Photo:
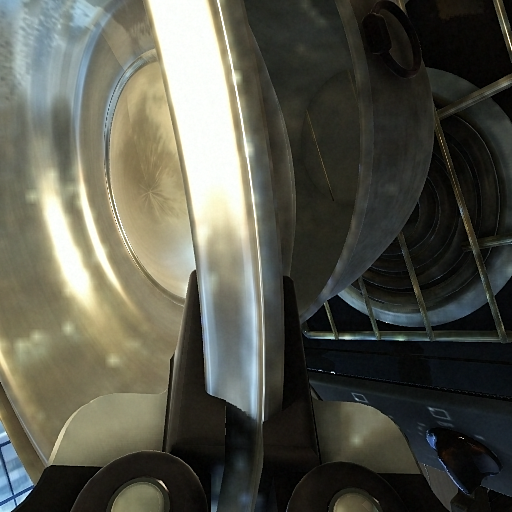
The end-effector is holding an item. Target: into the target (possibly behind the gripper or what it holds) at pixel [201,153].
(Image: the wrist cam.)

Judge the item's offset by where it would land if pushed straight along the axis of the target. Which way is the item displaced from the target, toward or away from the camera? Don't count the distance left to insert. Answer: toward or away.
toward
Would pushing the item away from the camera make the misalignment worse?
No
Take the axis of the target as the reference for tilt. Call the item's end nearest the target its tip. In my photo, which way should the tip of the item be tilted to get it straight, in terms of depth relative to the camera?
Toward the camera
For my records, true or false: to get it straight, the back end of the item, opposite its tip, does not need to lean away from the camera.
False
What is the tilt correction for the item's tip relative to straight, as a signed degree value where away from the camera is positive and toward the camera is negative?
-8°
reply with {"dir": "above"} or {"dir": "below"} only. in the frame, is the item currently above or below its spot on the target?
{"dir": "below"}
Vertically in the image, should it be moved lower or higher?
Higher
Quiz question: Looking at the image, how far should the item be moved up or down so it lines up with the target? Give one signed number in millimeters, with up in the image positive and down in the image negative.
+15.0 mm
